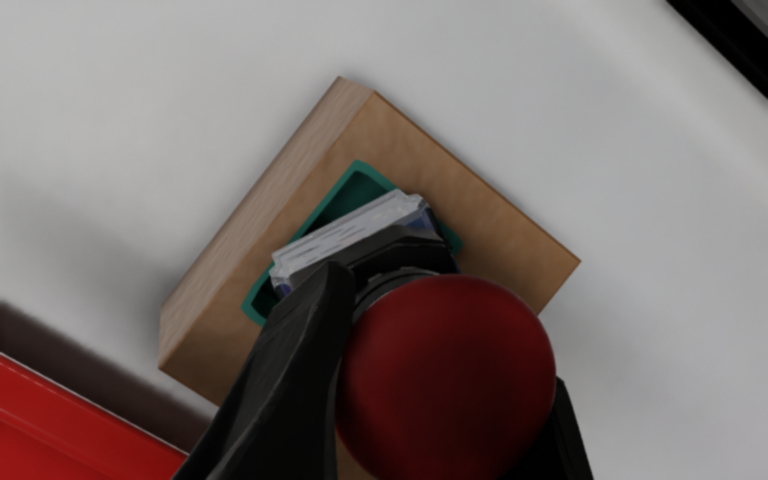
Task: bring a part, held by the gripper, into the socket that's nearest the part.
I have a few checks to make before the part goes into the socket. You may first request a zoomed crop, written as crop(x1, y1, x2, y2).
crop(200, 30, 580, 410)
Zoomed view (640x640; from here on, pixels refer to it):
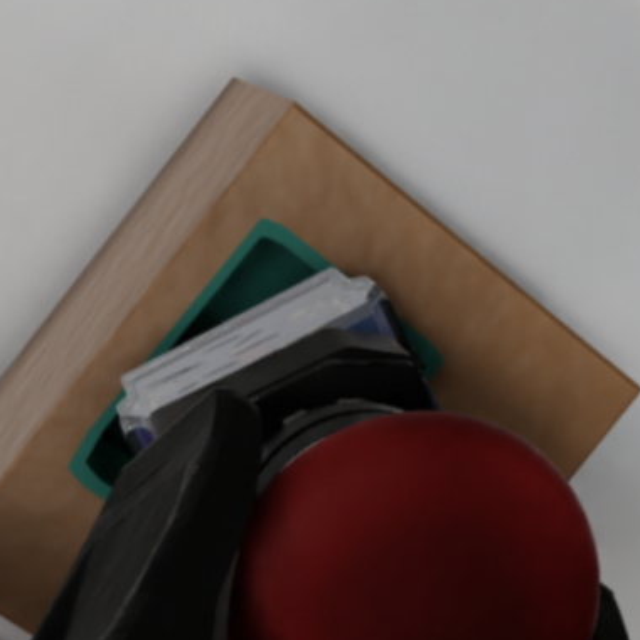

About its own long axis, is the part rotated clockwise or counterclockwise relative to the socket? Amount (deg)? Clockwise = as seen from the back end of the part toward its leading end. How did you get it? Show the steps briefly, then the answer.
Across its leading end, its midline runs from (164, 462) to (374, 351)
Matched to the socket, that would run from (197, 498) to (343, 313)
So it's rolled about 25° clockwise
Final answer: Clockwise, 25 deg

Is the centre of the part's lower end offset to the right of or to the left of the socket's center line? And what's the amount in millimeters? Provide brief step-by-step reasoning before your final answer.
Leading end at (270, 406), socket at (258, 412)
Gap along the axis ≈ 2.5 mm
Pushed straight in, it lands at (266, 401)
Its miss has a component of 8.6 px right
Scale that way ≈ 6.96 px/mm
Offset = 8.6 / 6.96 = 1.2 mm
Final answer: Right, 1.2 mm

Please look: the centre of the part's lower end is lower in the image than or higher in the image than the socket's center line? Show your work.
Leading end at (270, 406), socket at (258, 412)
Gap along the axis ≈ 2.5 mm
Pushed straight in, it lands at (266, 401)
Its miss has a component of 9.8 px toward the top of the picture
Scale that way ≈ 6.79 px/mm
Offset = 9.8 / 6.79 = 1.4 mm
Final answer: Higher

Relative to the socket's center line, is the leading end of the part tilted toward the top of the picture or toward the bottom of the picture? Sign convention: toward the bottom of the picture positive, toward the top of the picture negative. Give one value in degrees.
0

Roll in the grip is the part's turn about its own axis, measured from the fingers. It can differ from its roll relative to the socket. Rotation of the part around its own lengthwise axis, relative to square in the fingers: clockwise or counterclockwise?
Clockwise

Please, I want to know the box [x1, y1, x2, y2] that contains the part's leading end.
[118, 265, 413, 544]

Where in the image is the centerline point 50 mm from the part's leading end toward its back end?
(359, 532)

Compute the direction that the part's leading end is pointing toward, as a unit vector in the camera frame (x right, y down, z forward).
[-0.22, -0.24, 0.95]

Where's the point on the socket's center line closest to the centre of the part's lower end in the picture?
(261, 417)

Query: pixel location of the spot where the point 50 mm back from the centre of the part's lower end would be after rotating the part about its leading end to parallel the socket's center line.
(359, 533)

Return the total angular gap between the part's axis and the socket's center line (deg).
0 deg
